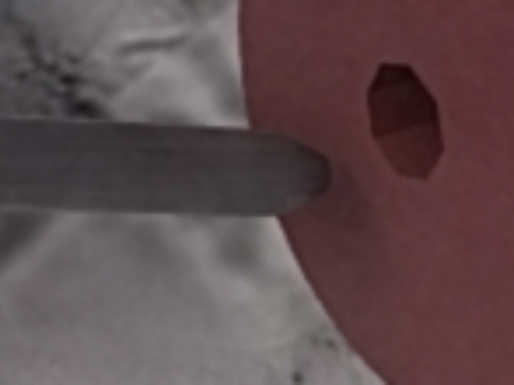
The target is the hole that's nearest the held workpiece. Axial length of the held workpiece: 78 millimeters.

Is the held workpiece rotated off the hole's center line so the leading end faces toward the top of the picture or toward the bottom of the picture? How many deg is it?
Down, 17°
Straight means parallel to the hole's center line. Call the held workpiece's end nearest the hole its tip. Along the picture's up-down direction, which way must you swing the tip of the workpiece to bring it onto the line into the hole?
Upward
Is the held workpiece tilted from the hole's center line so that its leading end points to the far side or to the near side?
Near side
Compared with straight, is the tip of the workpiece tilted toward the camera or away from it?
The tip is tilted 6° toward the camera.
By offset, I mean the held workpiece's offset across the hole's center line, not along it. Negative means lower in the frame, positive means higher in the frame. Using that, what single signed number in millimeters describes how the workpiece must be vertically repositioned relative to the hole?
+2 mm
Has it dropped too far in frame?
Yes
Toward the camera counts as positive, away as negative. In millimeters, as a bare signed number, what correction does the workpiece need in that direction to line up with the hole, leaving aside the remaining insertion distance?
7
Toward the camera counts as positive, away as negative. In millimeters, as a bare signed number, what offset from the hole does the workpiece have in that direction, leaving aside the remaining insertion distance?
-7
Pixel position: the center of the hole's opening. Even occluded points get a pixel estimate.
(403, 120)
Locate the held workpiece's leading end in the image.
(325, 174)
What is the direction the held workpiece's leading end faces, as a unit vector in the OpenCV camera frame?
[0.93, 0.11, 0.35]
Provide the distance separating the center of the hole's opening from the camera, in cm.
10.7 cm
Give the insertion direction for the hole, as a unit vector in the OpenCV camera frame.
[0.84, -0.15, 0.51]
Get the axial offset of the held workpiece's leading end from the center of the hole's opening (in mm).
5 mm
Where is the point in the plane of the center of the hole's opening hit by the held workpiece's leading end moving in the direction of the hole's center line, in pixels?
(368, 161)
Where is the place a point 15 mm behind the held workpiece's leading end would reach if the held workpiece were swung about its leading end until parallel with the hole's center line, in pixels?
(172, 222)
